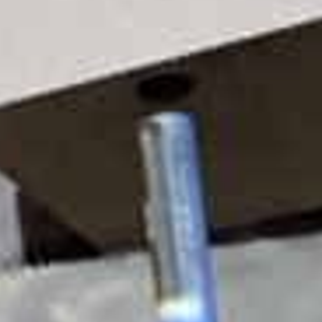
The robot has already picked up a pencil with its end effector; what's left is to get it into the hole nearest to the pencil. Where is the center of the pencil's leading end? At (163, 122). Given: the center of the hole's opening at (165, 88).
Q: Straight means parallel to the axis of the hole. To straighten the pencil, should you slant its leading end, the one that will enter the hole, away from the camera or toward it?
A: away
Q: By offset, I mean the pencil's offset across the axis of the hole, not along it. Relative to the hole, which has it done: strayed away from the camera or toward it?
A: toward
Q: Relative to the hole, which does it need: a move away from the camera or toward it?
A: away
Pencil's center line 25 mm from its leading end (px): (184, 293)
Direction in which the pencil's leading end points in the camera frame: [-0.12, -0.99, 0.00]
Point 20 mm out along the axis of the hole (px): (181, 215)
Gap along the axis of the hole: 0.0070 m
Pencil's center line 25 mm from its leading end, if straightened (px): (184, 288)
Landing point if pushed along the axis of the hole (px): (158, 77)
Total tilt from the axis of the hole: 9 degrees
